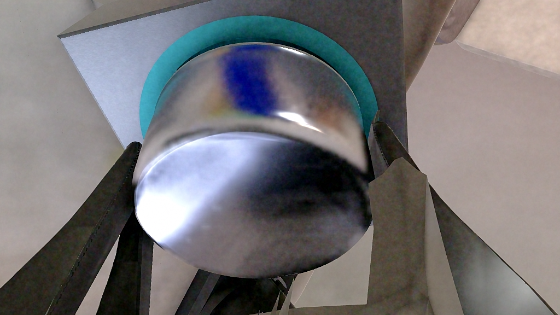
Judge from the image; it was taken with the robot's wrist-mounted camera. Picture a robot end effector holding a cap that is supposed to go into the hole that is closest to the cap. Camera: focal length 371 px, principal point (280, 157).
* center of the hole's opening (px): (259, 136)
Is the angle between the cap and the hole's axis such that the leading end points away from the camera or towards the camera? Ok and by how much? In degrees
towards, 5°
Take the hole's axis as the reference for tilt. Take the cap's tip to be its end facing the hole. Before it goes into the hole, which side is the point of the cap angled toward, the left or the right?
It's angled toward the left.
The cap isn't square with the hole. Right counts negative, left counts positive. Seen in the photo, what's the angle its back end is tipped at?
-3°
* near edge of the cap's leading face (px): (271, 40)
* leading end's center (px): (259, 135)
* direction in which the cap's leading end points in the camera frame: [-0.01, -0.68, 0.74]
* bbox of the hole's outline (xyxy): [157, 37, 360, 209]
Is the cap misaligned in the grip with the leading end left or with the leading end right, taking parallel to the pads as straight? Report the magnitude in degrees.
0°
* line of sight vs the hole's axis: 34°
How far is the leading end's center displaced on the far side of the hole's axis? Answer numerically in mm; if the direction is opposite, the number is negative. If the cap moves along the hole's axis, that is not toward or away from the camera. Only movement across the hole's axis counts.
-4.0
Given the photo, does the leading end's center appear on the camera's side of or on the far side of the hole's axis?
camera's side
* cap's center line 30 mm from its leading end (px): (256, 201)
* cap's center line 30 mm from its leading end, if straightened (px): (252, 193)
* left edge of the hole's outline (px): (157, 124)
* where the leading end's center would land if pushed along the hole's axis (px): (260, 127)
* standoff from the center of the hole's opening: 5.0 mm
